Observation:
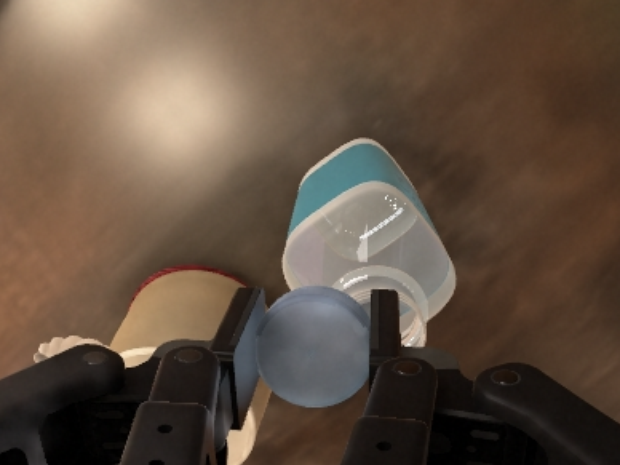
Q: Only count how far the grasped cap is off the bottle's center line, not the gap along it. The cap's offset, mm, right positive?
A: -17.0 mm

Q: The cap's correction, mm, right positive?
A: 17.0 mm

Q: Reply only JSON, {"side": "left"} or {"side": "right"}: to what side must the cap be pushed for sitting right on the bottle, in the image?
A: {"side": "right"}

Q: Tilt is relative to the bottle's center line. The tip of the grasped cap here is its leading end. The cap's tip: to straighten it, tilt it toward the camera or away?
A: Toward, by 15.9°.

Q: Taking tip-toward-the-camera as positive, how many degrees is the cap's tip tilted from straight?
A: -15.9 degrees

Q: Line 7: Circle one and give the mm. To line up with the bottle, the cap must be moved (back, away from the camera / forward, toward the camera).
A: Back, away from the camera, 3.3 mm
